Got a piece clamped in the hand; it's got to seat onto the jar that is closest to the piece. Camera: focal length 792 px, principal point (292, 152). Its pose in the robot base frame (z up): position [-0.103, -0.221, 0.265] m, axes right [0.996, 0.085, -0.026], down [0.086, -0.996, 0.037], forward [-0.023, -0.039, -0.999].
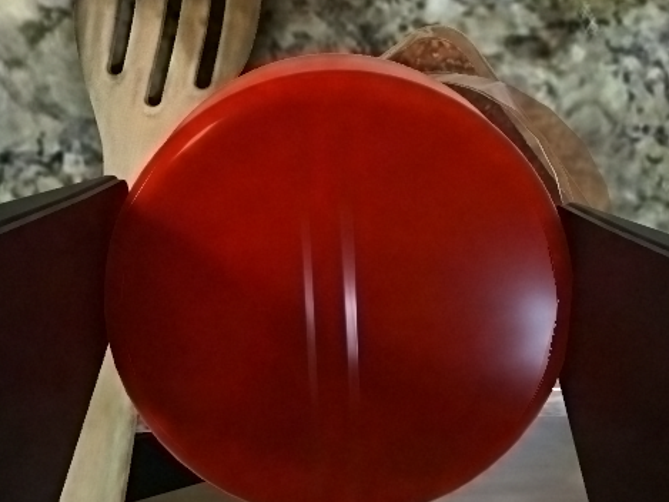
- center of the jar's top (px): (447, 243)
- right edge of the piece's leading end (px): (533, 254)
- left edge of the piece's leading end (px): (134, 252)
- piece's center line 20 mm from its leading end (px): (337, 305)
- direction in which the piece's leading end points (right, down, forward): [0.02, -0.18, 0.98]

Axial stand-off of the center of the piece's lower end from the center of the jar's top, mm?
Unclear from nearly end-on: roughly 2 to 15 mm. A look from the side would help.
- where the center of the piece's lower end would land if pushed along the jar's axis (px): (331, 246)
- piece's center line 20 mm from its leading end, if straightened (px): (337, 281)

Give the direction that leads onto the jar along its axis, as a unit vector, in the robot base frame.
[0.00, 0.00, -1.00]

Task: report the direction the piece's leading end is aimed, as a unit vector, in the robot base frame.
[-0.01, 0.15, -0.99]

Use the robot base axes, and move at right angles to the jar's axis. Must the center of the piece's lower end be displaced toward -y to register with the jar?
no

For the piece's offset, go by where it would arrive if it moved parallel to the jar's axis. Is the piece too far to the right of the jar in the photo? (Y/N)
N

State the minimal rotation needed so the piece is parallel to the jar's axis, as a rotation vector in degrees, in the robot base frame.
[-8, -1, 0]

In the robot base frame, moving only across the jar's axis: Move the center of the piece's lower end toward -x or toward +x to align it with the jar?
+x

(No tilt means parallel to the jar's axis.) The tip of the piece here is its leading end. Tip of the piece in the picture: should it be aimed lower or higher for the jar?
lower

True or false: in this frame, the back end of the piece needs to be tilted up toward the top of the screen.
True

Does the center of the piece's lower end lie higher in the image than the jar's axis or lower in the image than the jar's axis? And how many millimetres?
lower, 0.5 mm
